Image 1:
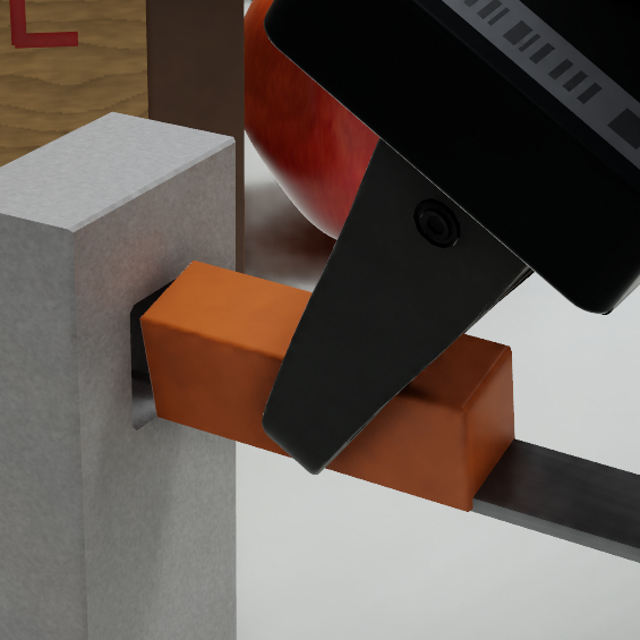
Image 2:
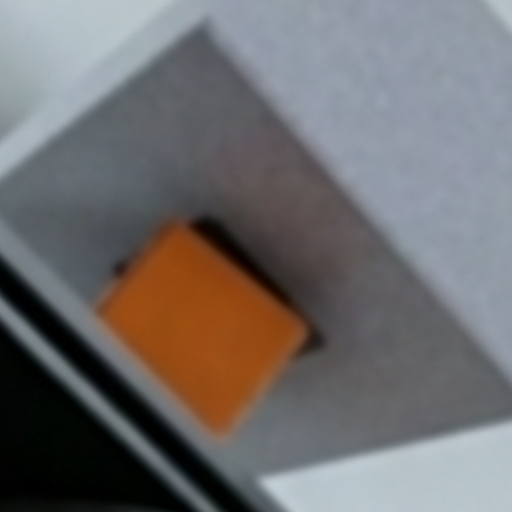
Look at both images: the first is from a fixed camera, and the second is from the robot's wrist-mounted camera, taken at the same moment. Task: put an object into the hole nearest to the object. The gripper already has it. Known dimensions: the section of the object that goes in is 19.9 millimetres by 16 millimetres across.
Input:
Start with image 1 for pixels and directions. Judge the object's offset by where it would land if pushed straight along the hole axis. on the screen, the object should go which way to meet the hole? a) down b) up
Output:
a
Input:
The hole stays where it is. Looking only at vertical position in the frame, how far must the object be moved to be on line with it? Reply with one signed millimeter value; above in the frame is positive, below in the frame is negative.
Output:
-2.2 mm
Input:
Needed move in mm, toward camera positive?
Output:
-1.9 mm
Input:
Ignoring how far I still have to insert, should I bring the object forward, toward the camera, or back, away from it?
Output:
I should bring it back.
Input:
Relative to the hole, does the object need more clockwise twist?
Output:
Yes.
